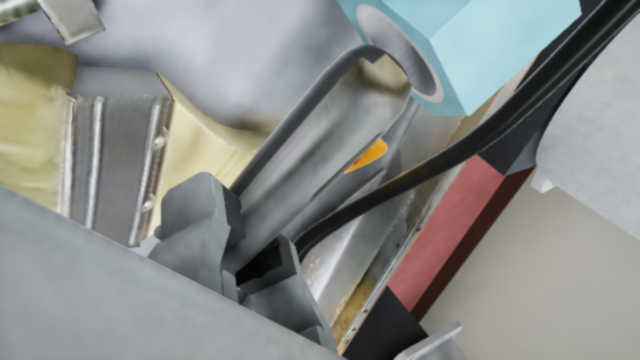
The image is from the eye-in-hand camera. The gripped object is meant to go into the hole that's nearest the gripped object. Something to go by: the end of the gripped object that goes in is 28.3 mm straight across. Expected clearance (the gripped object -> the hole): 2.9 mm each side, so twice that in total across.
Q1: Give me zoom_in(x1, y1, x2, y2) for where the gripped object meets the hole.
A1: zoom_in(190, 0, 500, 310)
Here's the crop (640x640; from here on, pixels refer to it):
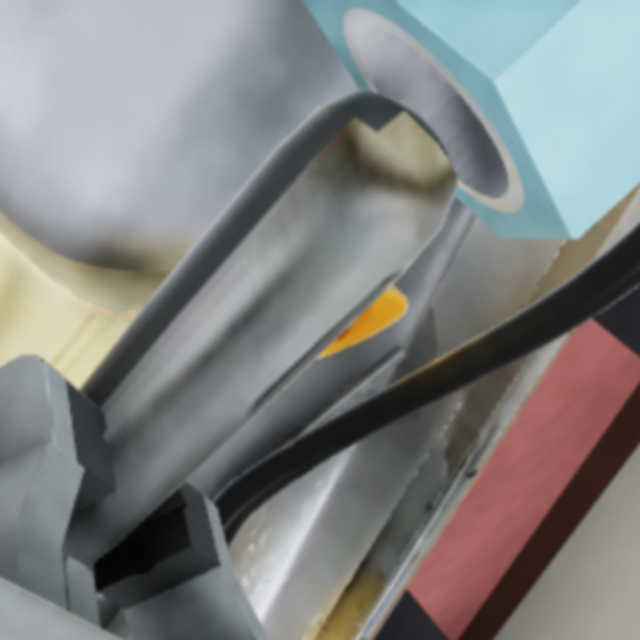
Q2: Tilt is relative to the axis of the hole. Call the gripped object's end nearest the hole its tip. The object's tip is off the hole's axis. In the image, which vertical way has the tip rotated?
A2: Up
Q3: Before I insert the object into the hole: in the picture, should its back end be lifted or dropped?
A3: Lifted
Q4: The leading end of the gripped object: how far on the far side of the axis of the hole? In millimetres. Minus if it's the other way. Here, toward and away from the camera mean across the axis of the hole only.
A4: 3.7
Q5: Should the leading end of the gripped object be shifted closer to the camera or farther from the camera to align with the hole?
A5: Closer
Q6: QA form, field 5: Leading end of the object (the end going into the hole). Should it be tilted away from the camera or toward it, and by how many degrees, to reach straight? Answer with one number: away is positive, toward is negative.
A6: -4.1°
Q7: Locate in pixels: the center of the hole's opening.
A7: (430, 115)
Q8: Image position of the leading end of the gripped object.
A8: (419, 124)
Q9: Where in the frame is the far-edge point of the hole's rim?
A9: (409, 134)
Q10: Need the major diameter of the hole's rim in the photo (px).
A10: 222 px
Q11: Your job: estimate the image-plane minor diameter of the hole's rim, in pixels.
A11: 64 px
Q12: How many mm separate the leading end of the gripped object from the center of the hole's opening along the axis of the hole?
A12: 1.2 mm
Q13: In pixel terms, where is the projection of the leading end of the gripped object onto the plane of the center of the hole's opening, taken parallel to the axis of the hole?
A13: (425, 119)
